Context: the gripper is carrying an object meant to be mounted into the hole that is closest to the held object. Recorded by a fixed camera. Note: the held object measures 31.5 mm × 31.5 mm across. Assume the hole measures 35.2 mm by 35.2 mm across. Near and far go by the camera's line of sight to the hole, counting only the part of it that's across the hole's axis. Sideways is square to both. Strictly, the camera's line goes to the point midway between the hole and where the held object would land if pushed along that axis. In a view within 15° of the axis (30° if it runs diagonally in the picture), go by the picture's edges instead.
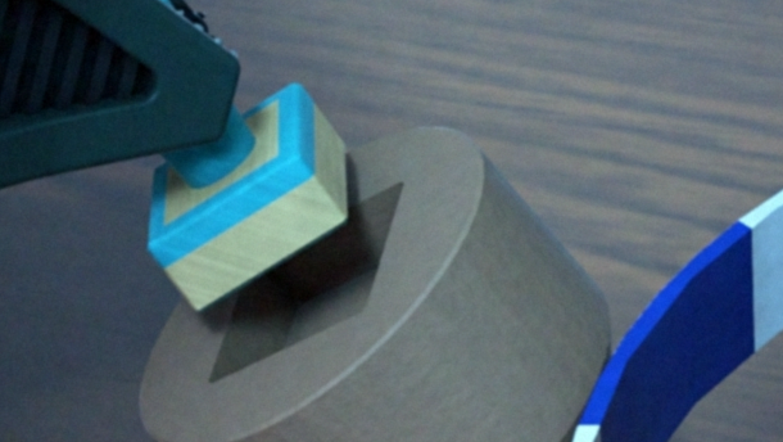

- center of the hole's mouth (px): [306, 282]
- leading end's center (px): [273, 230]
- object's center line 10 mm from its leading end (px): [241, 186]
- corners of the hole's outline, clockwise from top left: [252, 255], [405, 179], [364, 310], [206, 386]
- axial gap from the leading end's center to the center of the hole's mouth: 8.2 mm
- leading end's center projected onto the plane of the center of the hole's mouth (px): [303, 262]
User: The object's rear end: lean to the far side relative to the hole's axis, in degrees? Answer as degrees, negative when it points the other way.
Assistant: +2
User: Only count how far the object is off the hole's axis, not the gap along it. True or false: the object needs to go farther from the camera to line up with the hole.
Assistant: False
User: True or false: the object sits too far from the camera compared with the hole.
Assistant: True
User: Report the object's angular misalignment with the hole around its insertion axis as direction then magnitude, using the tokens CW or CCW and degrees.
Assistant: CCW 18
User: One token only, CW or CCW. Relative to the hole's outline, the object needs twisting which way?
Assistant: CW
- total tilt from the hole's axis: 5 degrees
